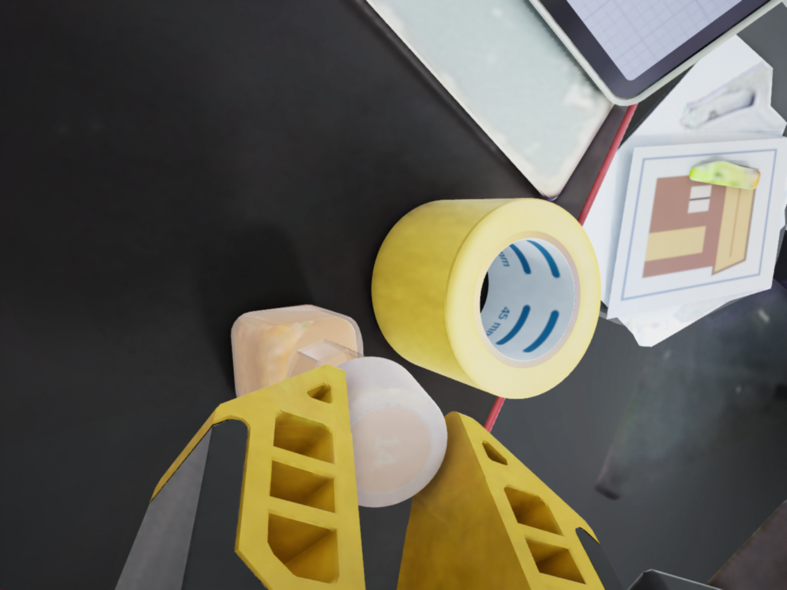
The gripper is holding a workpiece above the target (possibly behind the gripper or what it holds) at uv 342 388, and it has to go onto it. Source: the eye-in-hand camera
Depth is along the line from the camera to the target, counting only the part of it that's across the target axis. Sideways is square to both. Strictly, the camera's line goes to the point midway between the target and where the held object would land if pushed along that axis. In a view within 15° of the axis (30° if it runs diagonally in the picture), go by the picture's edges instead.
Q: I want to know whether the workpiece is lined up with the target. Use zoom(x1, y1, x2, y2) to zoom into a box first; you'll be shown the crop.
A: zoom(180, 240, 490, 550)
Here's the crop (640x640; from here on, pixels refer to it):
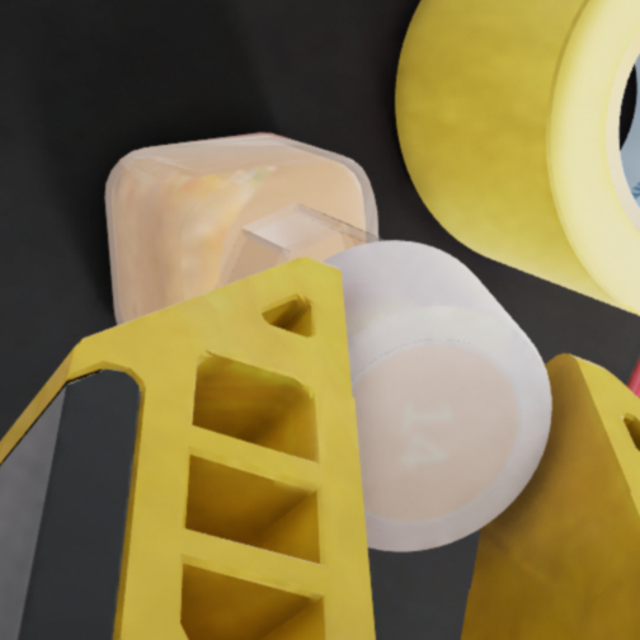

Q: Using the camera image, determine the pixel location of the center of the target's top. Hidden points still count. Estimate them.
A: [336, 307]

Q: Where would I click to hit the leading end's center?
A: [380, 356]

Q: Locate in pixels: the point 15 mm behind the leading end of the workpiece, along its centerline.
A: [417, 417]

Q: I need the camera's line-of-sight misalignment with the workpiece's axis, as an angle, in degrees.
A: 30°

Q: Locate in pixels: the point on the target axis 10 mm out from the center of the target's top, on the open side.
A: [370, 325]

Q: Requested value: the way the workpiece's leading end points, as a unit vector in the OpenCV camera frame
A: [-0.30, -0.26, 0.92]

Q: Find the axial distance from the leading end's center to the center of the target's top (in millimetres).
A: 26.5 mm

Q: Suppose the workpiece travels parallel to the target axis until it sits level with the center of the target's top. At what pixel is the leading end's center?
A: [286, 302]

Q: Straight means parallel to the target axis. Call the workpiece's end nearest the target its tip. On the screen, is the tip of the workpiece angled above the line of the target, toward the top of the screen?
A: Yes

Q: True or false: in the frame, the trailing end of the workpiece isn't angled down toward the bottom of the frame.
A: False

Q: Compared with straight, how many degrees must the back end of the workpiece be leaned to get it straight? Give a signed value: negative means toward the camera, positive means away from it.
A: +6°

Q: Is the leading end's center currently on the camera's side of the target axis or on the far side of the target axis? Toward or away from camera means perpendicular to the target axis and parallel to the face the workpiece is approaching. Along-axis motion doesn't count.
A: camera's side

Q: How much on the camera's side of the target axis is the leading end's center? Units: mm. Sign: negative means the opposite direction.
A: +6.9
